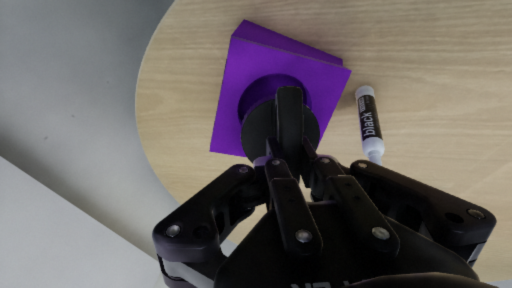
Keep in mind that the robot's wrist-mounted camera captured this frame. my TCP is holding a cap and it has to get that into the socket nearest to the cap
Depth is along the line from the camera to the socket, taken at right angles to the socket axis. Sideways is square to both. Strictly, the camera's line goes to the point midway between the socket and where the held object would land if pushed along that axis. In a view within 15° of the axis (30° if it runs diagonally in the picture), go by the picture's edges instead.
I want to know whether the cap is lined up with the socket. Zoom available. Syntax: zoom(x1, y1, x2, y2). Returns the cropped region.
zoom(170, 50, 350, 230)
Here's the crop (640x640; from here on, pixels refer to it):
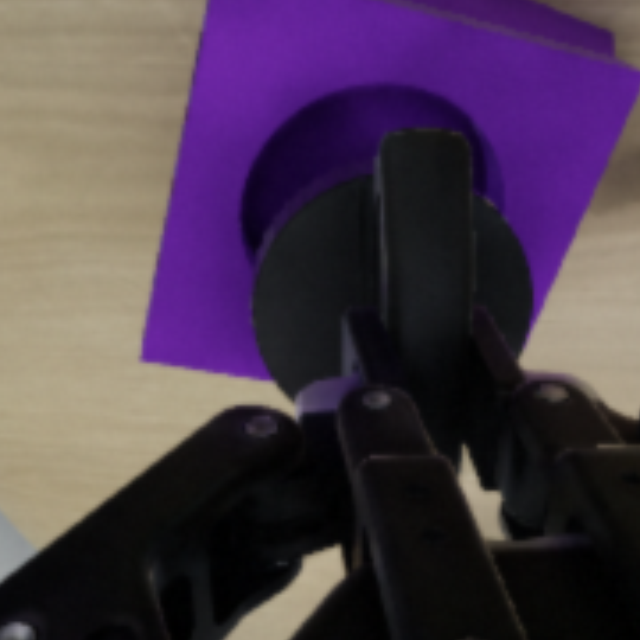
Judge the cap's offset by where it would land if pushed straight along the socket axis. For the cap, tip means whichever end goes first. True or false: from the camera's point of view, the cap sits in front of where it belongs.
False
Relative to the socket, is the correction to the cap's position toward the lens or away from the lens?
Toward the lens
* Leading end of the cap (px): (382, 288)
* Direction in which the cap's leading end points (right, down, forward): [-0.05, -0.33, 0.94]
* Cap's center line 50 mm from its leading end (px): (415, 356)
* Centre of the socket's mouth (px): (373, 218)
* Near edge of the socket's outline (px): (321, 96)
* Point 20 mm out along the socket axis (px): (388, 249)
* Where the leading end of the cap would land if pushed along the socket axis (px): (373, 268)
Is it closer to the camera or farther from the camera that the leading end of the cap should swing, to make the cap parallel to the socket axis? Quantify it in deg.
Closer, 12°
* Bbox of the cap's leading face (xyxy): [251, 156, 511, 408]
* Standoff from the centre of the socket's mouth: 12.4 mm
